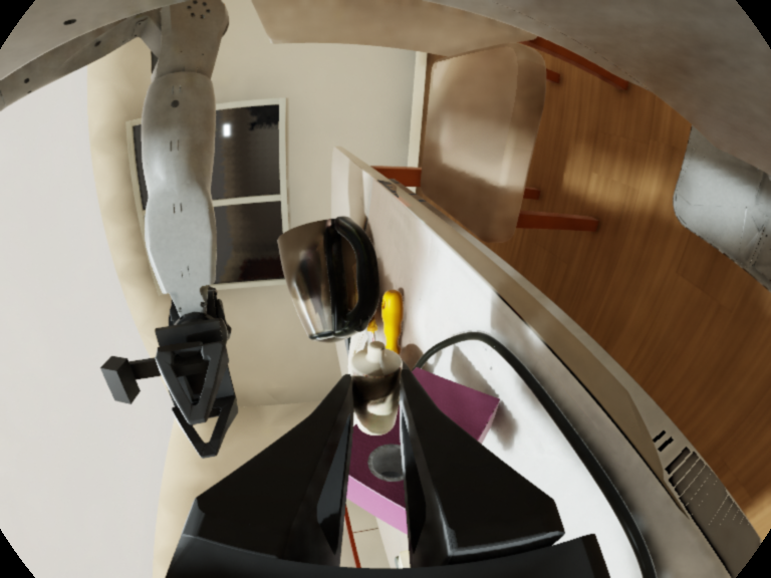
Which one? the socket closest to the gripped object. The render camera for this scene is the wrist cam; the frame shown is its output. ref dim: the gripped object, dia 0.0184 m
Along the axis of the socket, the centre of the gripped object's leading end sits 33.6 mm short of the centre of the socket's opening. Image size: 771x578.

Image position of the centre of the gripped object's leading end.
x=375, y=422
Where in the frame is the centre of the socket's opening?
x=392, y=462
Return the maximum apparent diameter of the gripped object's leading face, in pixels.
39 px
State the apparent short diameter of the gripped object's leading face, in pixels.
28 px
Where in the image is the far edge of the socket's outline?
x=392, y=447
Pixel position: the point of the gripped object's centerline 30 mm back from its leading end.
x=376, y=365
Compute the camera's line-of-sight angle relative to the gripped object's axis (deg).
42°
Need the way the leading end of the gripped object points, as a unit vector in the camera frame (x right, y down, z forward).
[-0.03, 0.92, 0.39]
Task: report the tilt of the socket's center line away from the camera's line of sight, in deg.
35°
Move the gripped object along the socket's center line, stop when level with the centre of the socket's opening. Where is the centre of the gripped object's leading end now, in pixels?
x=375, y=467
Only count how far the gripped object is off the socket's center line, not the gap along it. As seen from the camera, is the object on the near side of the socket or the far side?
near
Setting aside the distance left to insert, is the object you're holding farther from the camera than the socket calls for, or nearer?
Nearer
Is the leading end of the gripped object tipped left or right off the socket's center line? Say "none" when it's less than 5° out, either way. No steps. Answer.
none
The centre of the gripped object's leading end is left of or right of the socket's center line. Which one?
left
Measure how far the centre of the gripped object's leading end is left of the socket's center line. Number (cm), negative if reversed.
0.8
